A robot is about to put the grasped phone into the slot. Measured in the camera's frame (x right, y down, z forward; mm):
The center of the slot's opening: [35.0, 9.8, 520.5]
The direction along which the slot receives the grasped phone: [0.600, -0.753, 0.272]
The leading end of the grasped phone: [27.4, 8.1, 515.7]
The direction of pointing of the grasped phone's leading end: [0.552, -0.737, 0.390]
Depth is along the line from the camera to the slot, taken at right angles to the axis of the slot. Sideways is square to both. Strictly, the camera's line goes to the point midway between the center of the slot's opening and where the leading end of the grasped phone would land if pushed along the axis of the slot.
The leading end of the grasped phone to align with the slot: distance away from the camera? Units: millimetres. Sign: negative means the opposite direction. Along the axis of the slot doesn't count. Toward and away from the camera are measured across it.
4.2
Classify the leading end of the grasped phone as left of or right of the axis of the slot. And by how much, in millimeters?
left, 6.7 mm
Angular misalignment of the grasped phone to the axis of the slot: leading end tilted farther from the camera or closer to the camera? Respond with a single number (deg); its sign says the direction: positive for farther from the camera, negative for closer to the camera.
7
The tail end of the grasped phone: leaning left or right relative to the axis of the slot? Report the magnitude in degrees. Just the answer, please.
right, 2°
